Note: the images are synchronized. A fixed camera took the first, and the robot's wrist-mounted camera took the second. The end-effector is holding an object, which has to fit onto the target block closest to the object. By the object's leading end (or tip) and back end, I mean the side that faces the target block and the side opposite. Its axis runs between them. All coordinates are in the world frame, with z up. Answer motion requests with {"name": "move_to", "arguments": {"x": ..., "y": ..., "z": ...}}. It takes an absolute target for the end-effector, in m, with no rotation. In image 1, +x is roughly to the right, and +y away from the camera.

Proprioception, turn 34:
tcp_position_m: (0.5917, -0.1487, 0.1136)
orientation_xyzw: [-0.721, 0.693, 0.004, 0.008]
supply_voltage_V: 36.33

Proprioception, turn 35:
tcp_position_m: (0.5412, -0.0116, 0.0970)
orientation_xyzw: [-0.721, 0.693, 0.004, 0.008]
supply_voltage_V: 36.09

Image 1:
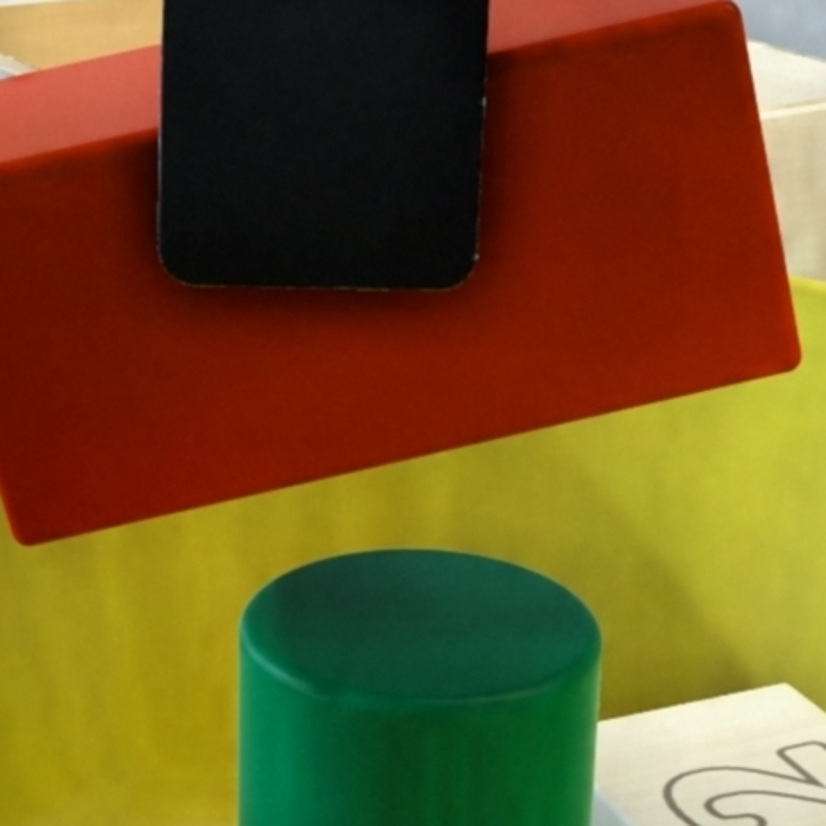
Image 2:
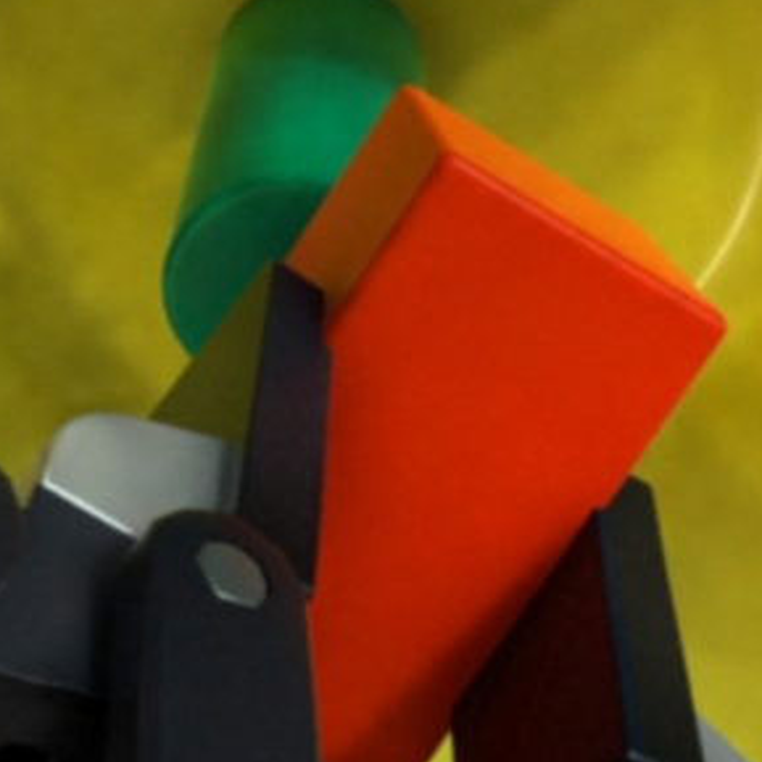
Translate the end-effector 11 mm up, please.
{"name": "move_to", "arguments": {"x": 0.5412, "y": -0.0116, "z": 0.1080}}
